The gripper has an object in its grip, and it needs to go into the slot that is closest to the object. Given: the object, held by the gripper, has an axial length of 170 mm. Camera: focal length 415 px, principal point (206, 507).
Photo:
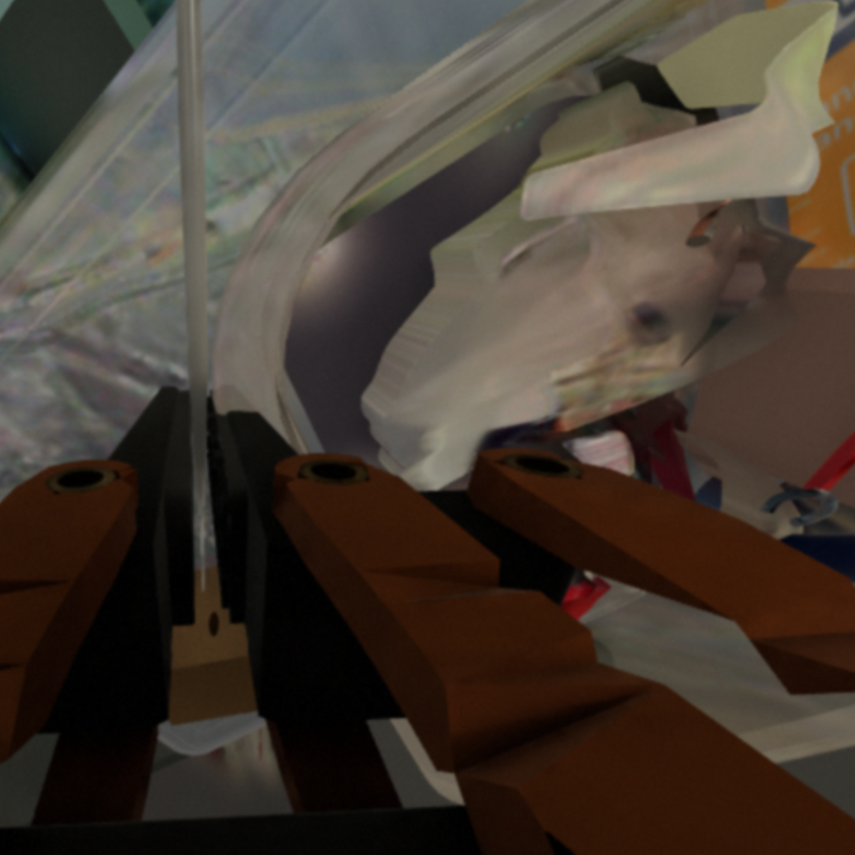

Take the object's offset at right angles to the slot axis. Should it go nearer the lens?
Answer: Yes
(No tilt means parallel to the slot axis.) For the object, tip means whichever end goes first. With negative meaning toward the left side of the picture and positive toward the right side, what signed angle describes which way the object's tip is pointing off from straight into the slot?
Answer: -14°
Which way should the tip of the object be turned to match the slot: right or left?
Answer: Right
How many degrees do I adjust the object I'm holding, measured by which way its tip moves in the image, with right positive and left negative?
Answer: 14°
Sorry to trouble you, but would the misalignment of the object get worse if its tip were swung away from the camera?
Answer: No
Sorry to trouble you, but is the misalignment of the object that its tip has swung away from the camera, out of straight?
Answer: No
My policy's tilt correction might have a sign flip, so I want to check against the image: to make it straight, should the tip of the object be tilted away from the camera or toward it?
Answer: The tip should be tilted away from the camera.
